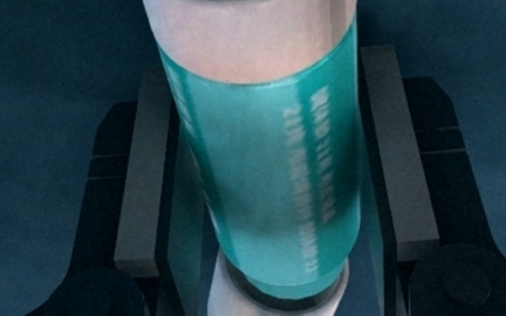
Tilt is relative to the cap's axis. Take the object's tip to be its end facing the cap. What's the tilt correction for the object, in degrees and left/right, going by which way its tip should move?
12.2° left
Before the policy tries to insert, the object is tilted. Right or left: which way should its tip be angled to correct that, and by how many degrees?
Left, 12.2 degrees
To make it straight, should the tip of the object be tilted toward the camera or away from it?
The tip should be tilted 8.1° toward the camera.
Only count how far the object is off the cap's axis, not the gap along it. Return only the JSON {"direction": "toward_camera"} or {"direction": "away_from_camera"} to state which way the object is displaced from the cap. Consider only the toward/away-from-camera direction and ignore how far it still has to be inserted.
{"direction": "toward_camera"}
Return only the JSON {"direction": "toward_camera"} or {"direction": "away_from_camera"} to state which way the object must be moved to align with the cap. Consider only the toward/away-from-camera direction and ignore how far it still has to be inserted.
{"direction": "away_from_camera"}
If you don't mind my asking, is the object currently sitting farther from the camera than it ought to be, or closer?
closer
